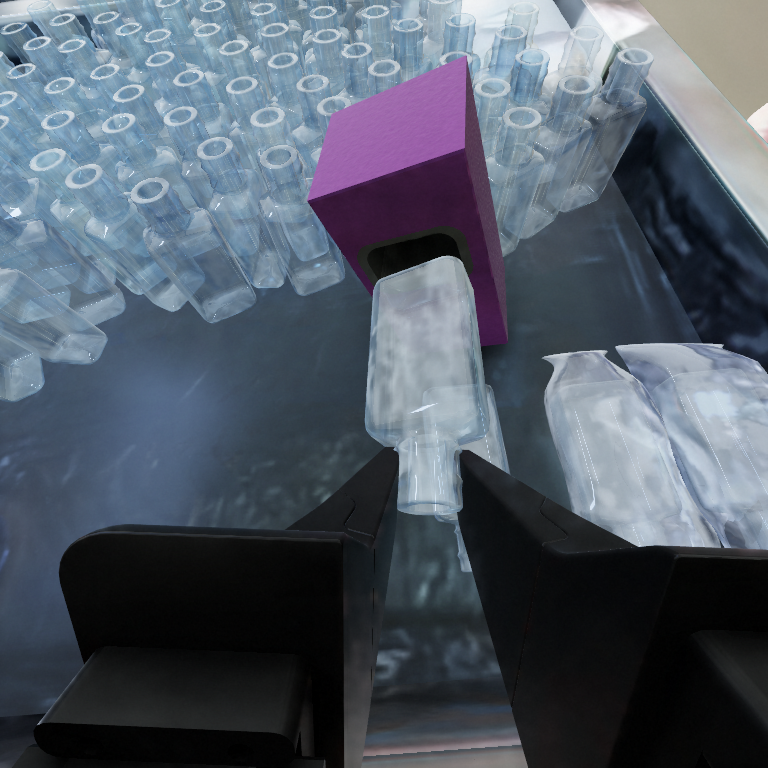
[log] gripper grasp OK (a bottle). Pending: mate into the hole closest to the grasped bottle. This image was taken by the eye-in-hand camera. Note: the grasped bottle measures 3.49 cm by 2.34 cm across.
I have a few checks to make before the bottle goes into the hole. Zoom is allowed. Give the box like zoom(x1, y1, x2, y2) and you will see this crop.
zoom(270, 110, 720, 560)
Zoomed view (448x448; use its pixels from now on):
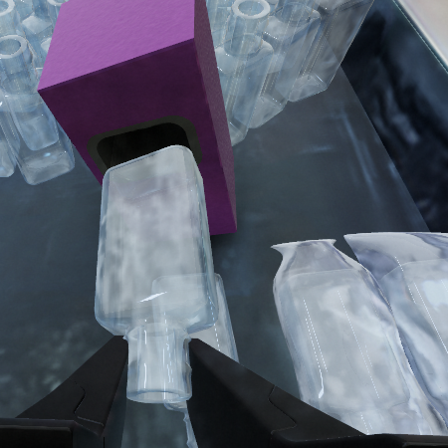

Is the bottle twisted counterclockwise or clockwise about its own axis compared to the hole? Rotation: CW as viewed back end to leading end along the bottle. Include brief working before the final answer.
Across its leading end, its midline runs from (112, 188) to (195, 160)
Matched to the hole, that would run from (110, 186) to (196, 162)
So it's rolled about 4° counterclockwise
Answer: counterclockwise

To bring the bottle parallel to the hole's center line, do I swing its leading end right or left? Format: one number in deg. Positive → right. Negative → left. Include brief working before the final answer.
Leading end at (151, 175)
50 mm back along its center line: (155, 292)
If it were straight, that would be at (142, 298)
The difference has a component of 11.9 px right
At about 3.2 px/mm, that's 11.9 / 3.2 = 3.7 mm
Its back end leans asin(3.7 / 50) = 4° that way, so its leading end points left
Answer: +4

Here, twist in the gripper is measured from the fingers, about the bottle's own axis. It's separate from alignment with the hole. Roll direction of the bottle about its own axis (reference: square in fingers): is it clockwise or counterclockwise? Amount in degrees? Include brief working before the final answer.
Across its leading end, its midline runs from (112, 188) to (195, 160)
Square in the fingers, that would run from (107, 174) to (196, 176)
So it's rolled about 27° counterclockwise
Answer: counterclockwise, 27°

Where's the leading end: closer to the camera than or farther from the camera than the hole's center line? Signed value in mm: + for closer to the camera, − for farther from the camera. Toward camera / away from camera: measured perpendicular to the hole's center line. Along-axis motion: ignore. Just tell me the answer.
+3.0

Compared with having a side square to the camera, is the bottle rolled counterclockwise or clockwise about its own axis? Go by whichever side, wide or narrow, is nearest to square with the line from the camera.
counterclockwise

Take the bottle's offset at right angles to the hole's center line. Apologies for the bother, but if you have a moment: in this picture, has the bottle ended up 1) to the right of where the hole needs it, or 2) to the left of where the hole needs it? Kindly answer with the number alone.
1

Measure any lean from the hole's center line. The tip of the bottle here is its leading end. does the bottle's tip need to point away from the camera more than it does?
no

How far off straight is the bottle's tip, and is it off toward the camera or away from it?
5°, away from the camera
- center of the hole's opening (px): (144, 153)
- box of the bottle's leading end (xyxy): [104, 142, 200, 202]
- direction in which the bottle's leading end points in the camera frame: [0.03, -0.86, 0.51]
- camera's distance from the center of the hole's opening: 15.5 cm
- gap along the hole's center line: 13.5 mm
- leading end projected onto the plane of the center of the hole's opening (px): (153, 148)
